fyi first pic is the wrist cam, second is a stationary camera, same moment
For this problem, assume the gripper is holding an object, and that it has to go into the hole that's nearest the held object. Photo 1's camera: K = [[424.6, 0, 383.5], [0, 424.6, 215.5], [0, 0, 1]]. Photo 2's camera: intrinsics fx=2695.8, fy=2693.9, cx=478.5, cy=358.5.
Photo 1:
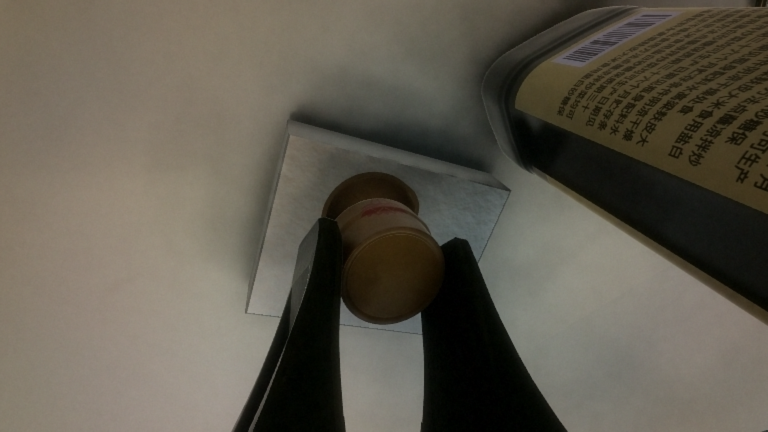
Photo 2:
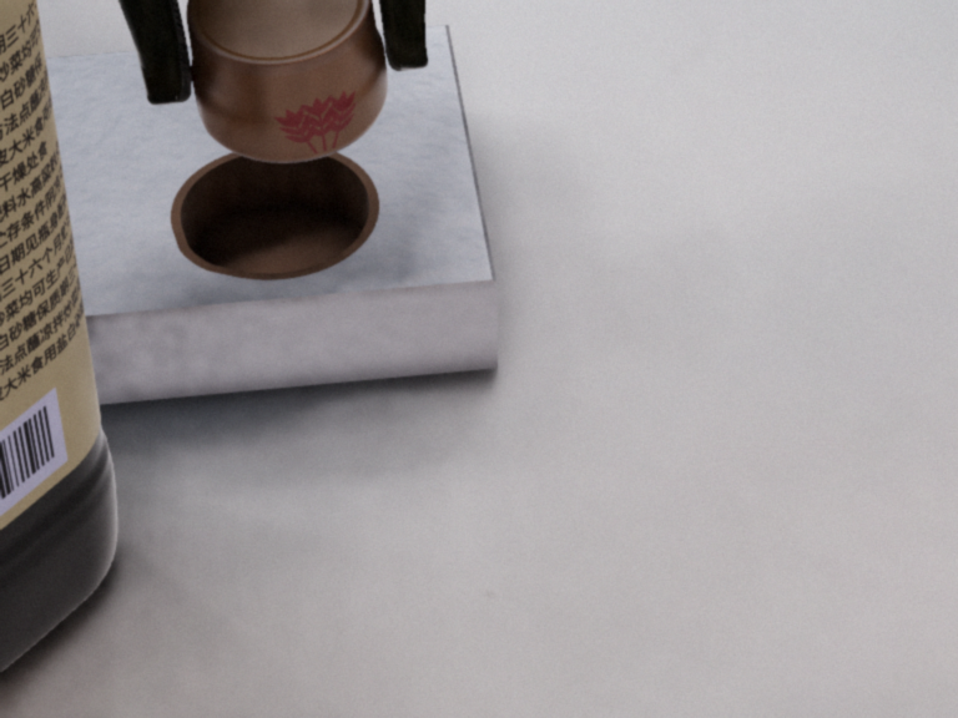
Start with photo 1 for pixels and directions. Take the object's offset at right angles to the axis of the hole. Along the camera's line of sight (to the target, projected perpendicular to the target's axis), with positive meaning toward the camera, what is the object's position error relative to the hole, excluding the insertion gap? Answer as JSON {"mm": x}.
{"mm": 4.7}

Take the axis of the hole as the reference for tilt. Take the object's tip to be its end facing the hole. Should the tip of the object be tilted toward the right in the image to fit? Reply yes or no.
yes

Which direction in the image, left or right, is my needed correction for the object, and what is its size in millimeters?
Right, 2.7 mm

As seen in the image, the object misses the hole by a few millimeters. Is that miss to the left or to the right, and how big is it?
To the left, 2.7 mm
